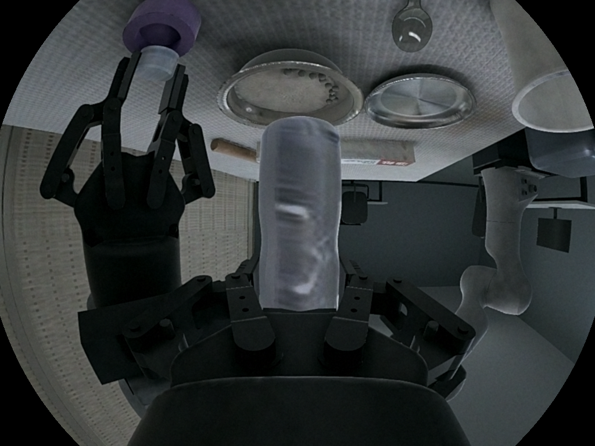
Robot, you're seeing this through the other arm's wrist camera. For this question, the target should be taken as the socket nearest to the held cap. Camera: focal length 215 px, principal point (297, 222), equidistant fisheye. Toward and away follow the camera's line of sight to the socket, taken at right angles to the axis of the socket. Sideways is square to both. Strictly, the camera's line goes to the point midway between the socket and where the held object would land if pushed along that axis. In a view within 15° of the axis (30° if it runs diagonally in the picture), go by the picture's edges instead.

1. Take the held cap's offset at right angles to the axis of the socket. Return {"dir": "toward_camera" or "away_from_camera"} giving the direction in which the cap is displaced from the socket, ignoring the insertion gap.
{"dir": "away_from_camera"}

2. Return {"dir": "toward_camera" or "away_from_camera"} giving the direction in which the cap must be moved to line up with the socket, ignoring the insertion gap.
{"dir": "toward_camera"}

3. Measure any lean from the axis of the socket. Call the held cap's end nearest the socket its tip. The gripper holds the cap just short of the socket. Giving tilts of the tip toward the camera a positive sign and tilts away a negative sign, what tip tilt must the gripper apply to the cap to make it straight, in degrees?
-13°

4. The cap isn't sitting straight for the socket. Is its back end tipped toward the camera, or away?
Away

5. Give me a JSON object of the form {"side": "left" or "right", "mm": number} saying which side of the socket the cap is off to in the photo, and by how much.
{"side": "right", "mm": 6.1}

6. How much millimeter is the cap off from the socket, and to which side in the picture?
6.1 mm to the right

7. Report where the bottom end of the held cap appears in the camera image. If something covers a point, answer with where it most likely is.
(159, 55)

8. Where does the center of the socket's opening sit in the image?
(157, 39)

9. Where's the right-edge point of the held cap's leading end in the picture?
(178, 59)

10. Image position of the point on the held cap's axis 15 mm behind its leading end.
(153, 72)

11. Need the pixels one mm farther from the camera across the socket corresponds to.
0.9

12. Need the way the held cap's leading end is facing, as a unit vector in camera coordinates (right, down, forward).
[0.19, -0.96, -0.20]

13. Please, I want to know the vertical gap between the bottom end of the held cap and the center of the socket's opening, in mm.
3.4 mm

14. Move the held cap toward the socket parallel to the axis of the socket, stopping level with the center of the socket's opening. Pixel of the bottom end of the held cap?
(161, 52)

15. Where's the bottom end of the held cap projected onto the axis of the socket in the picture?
(156, 43)
